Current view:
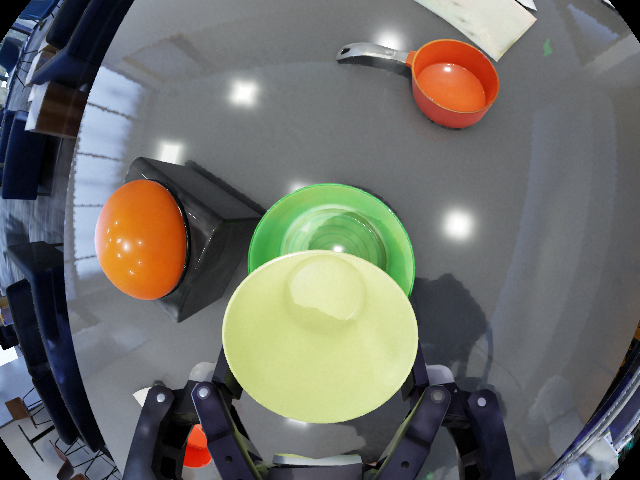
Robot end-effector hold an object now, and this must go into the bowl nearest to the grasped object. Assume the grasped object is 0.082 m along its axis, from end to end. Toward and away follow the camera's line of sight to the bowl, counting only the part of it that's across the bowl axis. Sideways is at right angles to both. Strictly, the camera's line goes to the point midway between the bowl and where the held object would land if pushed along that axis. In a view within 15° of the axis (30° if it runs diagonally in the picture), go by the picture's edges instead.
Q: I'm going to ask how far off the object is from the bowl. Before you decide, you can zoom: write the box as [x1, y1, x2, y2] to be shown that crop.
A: [120, 60, 480, 420]
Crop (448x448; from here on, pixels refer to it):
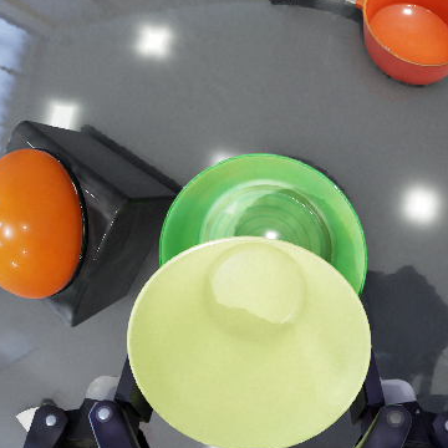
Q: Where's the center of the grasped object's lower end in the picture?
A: (254, 291)
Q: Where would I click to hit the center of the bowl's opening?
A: (259, 261)
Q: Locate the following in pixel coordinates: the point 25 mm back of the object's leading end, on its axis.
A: (252, 305)
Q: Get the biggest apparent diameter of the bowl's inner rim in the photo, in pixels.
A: 204
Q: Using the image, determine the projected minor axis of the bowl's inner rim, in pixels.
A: 196
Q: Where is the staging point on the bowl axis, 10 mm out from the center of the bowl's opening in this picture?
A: (256, 265)
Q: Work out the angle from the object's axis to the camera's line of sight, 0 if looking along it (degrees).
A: 15.6
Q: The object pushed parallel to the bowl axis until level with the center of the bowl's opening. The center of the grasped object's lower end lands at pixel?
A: (255, 289)
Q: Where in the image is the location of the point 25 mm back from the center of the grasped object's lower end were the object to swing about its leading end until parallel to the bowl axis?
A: (246, 307)
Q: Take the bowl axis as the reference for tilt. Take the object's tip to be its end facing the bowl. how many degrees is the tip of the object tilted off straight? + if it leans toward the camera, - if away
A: -4.8°
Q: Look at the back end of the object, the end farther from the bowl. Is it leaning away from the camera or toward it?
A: Toward it
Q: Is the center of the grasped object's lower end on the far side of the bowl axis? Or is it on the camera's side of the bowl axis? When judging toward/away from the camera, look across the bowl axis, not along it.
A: far side
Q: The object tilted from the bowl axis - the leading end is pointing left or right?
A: left
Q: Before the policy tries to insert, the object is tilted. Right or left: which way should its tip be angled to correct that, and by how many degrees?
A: Right, 5.2 degrees
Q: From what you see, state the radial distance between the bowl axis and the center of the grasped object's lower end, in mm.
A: 16.2
